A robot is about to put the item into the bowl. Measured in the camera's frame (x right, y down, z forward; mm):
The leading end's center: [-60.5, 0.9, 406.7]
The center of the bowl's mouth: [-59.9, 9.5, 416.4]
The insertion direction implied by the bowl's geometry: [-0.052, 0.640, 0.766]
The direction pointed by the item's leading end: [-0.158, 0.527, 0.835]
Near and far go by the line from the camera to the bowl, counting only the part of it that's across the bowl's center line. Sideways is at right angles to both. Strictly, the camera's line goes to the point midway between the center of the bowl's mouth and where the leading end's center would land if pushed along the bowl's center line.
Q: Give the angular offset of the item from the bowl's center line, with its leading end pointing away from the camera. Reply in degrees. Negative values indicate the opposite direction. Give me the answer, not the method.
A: +9

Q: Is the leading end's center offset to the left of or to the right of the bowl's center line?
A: Left

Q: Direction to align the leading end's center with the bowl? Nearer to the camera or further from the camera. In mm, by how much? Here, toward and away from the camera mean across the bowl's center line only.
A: Nearer, 0.6 mm

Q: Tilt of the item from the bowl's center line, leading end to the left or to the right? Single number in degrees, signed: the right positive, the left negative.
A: -5
